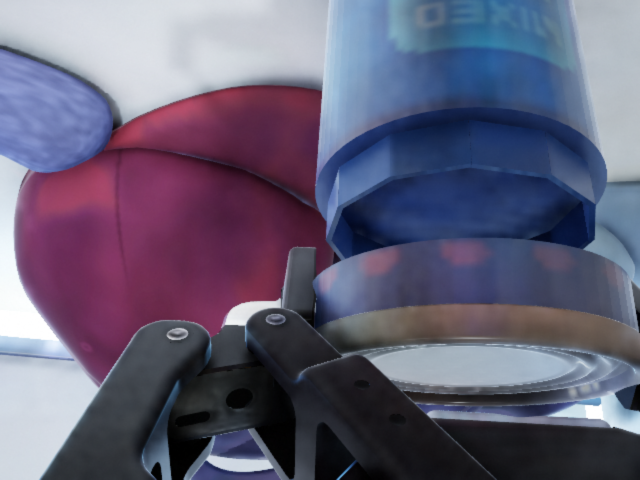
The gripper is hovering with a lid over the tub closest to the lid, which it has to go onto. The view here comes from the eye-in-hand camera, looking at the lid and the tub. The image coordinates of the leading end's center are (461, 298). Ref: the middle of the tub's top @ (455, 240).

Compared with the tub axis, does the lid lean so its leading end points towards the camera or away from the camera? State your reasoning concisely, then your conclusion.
If it were straight, the lid would be seen about 68° from end-on
It's seen about 72° from end-on
Its tail end leans 72 - 68 = 4° away from the camera, so its leading end points towards the camera
=> Towards
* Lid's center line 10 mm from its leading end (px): (463, 339)
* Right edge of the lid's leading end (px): (627, 294)
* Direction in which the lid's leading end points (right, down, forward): [0.05, -0.92, 0.40]
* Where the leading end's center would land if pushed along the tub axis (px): (458, 240)
